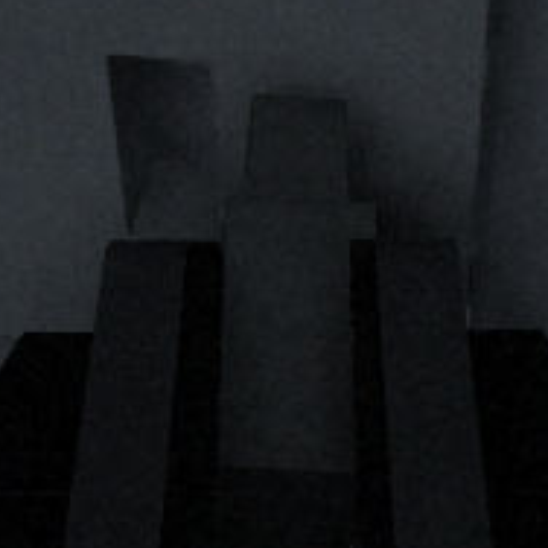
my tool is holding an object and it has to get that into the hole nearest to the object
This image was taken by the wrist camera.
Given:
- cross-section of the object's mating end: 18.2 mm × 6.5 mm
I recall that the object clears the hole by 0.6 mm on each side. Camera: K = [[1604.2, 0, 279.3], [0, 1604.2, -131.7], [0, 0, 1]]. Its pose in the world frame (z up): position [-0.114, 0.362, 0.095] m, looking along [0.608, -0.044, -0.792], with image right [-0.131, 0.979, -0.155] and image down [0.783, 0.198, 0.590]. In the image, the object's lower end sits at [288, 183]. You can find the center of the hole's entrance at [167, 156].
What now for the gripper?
Swing the object's rear end 8 degrees to the left, pivoting on its leading end. Twist it 7 degrees anticlockwise, as seen from its rear end. Move the object 9 mm to the left and 2 mm further from the camera. Then push it straight in.
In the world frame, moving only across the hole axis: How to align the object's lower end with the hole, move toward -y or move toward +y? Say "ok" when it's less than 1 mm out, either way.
-y
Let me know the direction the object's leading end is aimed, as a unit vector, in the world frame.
[-0.01, -0.14, -0.99]
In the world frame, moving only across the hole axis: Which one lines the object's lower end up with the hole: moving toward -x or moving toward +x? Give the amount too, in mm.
2 mm +x
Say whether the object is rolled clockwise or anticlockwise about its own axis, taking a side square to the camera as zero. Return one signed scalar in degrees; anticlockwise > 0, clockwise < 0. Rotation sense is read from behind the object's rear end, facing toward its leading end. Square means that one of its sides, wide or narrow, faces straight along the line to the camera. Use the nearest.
-5
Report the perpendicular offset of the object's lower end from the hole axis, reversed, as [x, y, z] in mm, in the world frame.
[1.6, -9.1, 0.0]
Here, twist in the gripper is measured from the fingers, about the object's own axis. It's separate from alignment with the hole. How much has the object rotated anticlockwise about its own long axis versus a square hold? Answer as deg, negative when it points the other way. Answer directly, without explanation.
-6
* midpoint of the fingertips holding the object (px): [284, 417]
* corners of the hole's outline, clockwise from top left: [105, 55], [211, 64], [225, 249], [128, 239]
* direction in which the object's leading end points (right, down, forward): [0.01, -0.62, 0.79]
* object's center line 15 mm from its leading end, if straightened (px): [253, 356]
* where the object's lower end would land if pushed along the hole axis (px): [291, 167]
